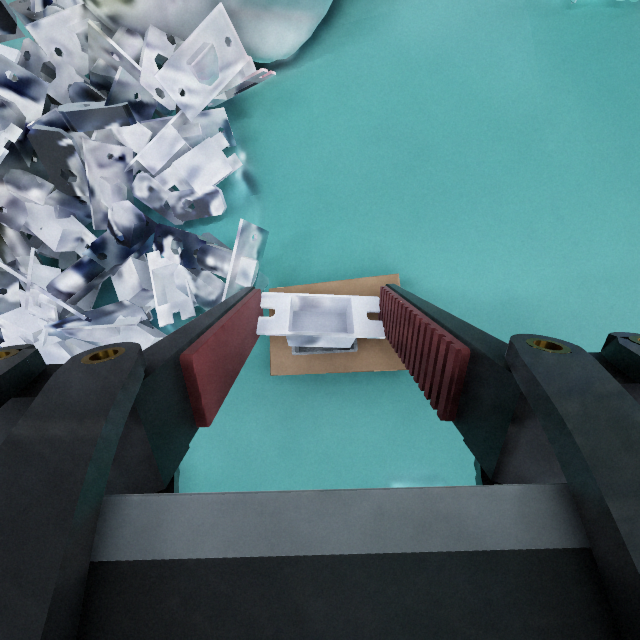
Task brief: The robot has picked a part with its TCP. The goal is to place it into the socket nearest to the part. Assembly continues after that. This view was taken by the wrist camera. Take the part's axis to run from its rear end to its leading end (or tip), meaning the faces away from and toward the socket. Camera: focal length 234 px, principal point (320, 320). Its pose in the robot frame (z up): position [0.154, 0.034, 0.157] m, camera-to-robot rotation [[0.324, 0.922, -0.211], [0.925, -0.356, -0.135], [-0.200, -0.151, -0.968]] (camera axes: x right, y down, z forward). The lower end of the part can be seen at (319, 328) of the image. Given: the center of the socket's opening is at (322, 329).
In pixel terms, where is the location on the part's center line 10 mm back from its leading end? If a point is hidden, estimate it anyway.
(320, 318)
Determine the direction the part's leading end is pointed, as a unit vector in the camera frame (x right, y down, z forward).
[-0.07, 0.55, 0.84]
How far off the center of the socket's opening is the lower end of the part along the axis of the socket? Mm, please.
Hard to tell from nearly end-on: about 0 to 12 mm. A look from the side would settle it.
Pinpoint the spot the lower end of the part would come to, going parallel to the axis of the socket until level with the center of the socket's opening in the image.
(322, 330)
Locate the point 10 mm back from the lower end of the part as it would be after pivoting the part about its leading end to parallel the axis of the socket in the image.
(315, 326)
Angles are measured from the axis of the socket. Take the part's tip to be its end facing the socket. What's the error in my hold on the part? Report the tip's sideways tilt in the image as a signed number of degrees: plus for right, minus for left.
-14°
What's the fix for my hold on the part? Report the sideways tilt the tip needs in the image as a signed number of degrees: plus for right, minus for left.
14°
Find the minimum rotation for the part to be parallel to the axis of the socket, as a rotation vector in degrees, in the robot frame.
[22, 18, 0]
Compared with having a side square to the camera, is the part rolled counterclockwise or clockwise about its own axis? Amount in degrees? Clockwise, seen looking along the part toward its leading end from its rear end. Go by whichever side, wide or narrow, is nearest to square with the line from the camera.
Counterclockwise, 6 deg
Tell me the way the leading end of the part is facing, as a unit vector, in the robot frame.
[0.31, -0.37, -0.88]
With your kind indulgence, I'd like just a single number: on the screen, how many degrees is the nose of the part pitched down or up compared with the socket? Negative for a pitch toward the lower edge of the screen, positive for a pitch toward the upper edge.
-24°
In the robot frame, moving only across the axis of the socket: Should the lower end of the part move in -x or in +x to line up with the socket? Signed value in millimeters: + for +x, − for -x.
-0.6
